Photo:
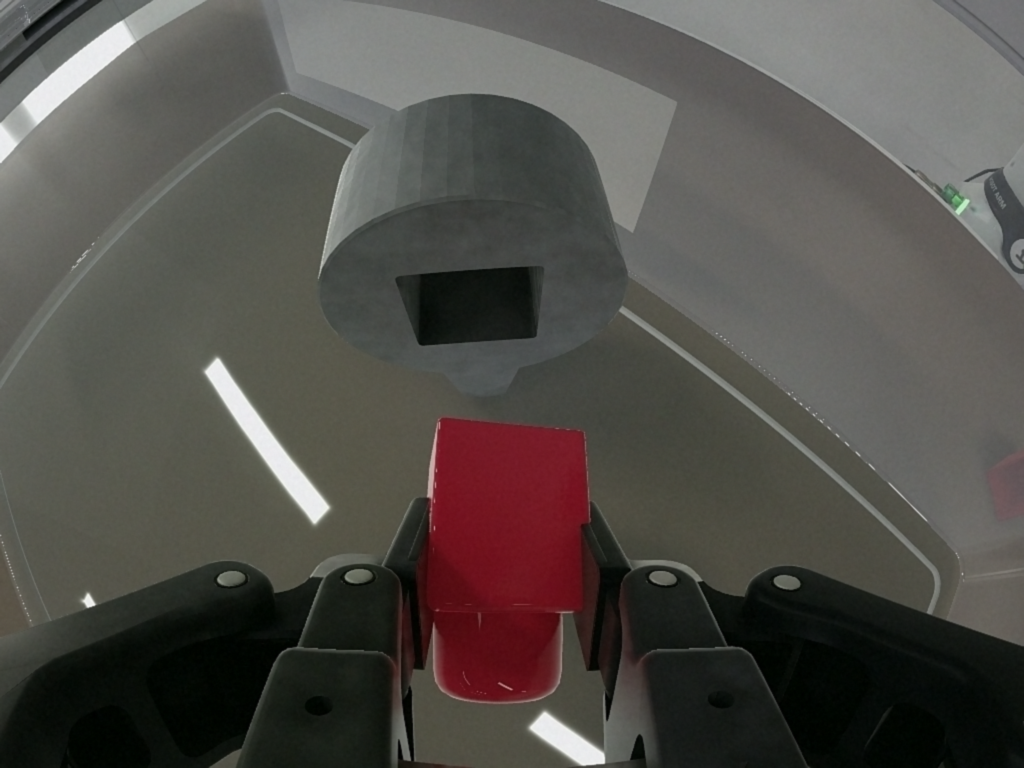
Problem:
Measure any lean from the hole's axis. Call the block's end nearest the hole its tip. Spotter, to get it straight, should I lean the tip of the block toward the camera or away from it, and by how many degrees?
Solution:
Toward the camera, 7°

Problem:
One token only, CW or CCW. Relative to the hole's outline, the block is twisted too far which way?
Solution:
CW

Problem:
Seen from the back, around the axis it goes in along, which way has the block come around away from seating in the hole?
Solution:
Clockwise

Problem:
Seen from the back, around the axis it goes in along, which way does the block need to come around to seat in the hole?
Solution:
Counterclockwise

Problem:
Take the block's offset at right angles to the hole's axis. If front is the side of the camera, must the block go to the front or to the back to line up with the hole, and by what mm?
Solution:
To the front, 9.1 mm.

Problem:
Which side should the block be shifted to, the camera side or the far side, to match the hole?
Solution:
The camera side, 9.1 mm.

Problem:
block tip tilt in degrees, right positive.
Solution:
5

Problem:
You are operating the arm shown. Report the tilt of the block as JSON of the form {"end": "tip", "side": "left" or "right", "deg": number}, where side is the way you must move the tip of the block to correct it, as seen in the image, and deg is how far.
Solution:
{"end": "tip", "side": "left", "deg": 5}

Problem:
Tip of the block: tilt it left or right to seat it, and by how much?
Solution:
Left by 5°

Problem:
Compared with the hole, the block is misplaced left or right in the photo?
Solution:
Right

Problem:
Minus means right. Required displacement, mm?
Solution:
4.3 mm

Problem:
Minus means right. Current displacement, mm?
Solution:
-4.3 mm

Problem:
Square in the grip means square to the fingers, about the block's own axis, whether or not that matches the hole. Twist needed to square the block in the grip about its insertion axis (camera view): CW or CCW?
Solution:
CCW
